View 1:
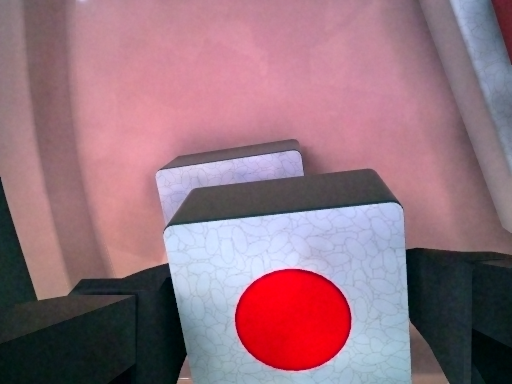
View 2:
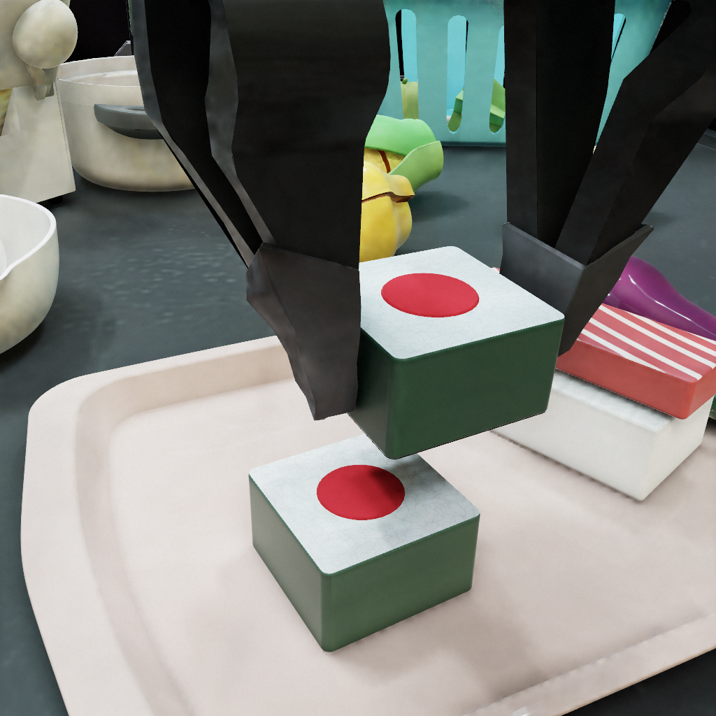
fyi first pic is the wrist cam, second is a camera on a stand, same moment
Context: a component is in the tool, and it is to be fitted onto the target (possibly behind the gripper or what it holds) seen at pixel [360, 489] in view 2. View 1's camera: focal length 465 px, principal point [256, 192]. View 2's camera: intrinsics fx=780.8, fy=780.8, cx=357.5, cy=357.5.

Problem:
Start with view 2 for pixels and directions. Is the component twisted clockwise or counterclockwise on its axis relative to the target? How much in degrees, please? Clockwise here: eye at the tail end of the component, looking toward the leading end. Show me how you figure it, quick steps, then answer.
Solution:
Across its leading end, its midline runs from [341, 409] to [493, 367]
Matched to the target, that would run from [342, 411] to [492, 366]
So it's rolled about 2° clockwise
Final answer: 2° clockwise
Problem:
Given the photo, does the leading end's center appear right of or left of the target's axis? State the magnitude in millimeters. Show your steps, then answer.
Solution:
Leading end at [421, 387], target at [360, 489]
Gap along the axis ≈ 21.9 mm
Pushed straight on, it lands at [415, 475]
Its miss has a component of 54.2 px right
Scale that way ≈ 4.69 px/mm
Offset = 54.2 / 4.69 = 11.6 mm
Final answer: 11.6 mm right
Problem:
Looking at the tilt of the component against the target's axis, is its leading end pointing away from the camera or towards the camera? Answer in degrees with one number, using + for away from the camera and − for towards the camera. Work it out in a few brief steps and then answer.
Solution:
If it were straight, the component would be seen about 60° from end-on
It's seen about 57° from end-on
Its tail end leans 60 - 57 = 3° towards the camera, so its leading end points away from the camera
Final answer: 3
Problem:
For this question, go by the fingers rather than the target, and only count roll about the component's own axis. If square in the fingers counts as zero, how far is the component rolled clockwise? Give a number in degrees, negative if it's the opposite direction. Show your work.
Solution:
Across its leading end, its midline runs from [341, 409] to [493, 367]
Square in the fingers, that would run from [339, 407] to [495, 369]
So it's rolled about 2° counterclockwise
Final answer: -2
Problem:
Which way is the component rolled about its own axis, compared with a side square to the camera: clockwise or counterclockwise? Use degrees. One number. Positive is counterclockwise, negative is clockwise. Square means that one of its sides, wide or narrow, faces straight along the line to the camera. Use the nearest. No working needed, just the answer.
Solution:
35
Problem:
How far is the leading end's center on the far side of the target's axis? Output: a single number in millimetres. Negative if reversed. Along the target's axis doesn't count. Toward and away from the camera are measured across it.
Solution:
6.1
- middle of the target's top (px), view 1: [238, 231]
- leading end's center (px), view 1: [291, 264]
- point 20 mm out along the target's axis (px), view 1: [228, 262]
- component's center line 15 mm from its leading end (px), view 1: [292, 302]
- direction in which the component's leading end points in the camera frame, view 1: [0.06, -0.29, 0.96]
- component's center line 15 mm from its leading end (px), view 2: [427, 322]
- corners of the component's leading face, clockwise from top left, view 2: [300, 364], [445, 329], [551, 412], [389, 464]
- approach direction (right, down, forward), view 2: [-0.02, 0.88, 0.47]
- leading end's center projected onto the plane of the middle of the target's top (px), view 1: [290, 230]
